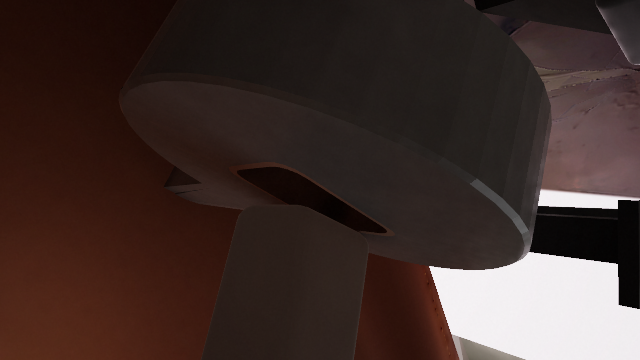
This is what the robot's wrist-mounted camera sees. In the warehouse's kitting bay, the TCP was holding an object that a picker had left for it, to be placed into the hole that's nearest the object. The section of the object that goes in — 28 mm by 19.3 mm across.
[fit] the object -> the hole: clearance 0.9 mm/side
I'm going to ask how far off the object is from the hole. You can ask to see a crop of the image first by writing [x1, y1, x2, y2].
[120, 80, 400, 360]
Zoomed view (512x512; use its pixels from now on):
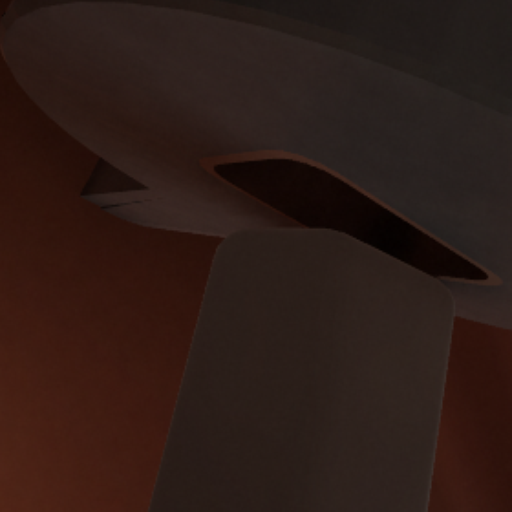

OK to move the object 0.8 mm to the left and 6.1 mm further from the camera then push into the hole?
No. That move goes the wrong way. Tilt the object's rear end 10 degrees to the left, pivoting on its leading end. Turn it 13 degrees anticlockwise, as seen from its rear end. Shift the object 0.8 mm to the left and 6.1 mm nearer to the camera. Then push it straight in.

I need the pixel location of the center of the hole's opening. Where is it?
(351, 224)

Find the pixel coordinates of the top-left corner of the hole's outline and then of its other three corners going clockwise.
(199, 166), (302, 155), (503, 283), (381, 268)

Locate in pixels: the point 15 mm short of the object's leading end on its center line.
(322, 382)

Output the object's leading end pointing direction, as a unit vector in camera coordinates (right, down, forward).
[0.18, -0.94, 0.30]

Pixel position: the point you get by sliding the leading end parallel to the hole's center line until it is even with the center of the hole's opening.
(353, 238)

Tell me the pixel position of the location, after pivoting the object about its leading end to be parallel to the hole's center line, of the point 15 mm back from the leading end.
(300, 375)

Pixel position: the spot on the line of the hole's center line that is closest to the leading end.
(345, 241)
